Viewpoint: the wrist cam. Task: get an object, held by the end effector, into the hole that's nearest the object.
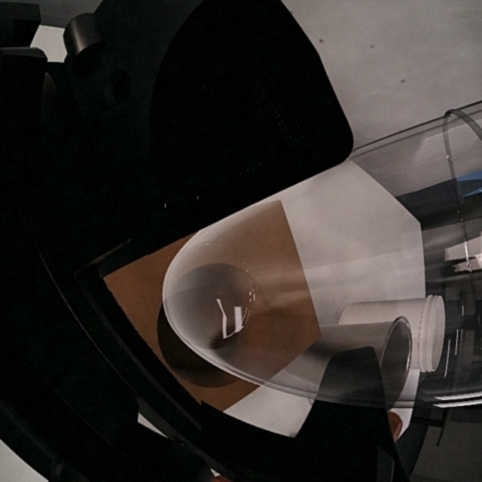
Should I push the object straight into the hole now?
No. Tilt the object's tail end 6° down in the image and 8° closer to the camera, pivoting on its leading end. Move the object 18.2 mm down in the image and 13.9 mm farther from the camera. Then slide it straight in.
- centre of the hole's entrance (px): (221, 327)
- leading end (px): (211, 295)
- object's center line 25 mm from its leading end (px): (239, 293)
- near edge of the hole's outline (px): (158, 315)
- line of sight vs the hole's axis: 30°
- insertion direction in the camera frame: [-0.55, 0.17, 0.82]
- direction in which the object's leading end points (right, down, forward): [-0.67, 0.21, 0.71]
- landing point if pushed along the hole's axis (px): (207, 295)
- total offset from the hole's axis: 22.9 mm
